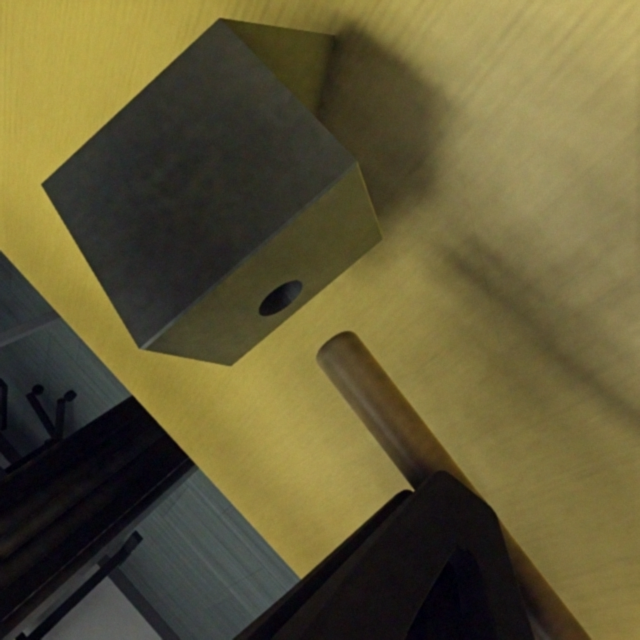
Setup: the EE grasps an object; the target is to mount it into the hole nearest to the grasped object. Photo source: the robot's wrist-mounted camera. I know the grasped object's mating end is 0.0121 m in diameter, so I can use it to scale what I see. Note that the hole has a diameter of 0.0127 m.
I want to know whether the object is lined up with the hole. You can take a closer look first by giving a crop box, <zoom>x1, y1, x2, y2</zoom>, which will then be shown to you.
<zoom>170, 220, 460, 510</zoom>
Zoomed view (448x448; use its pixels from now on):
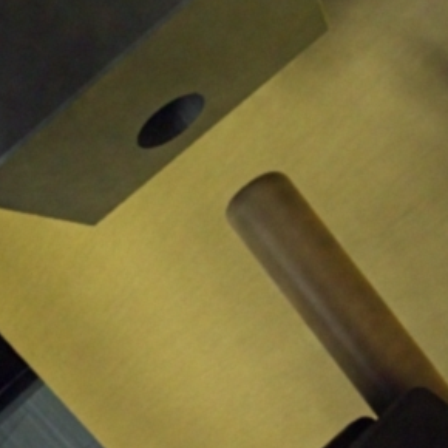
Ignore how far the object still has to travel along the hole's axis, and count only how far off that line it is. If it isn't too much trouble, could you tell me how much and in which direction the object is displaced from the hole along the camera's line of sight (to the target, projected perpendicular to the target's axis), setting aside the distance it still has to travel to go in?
6.4 mm away from the camera
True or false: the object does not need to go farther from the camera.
True
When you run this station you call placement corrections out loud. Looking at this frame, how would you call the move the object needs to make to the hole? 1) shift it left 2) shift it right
1
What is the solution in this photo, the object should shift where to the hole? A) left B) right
A
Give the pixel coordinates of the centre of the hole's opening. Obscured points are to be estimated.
[171, 121]
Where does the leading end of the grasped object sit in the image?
[250, 189]
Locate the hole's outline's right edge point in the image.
[203, 96]
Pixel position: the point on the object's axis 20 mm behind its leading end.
[329, 291]
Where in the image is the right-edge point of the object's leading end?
[279, 166]
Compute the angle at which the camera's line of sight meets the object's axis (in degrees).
75
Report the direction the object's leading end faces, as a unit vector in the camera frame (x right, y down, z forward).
[-0.59, -0.75, 0.31]
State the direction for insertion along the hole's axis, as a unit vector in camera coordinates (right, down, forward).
[-0.59, -0.75, 0.31]
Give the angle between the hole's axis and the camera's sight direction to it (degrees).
67
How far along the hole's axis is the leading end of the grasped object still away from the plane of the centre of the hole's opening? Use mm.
14.8 mm
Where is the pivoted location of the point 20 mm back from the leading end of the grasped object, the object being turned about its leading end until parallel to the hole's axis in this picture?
[329, 291]
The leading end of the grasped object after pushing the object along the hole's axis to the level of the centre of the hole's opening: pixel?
[197, 121]
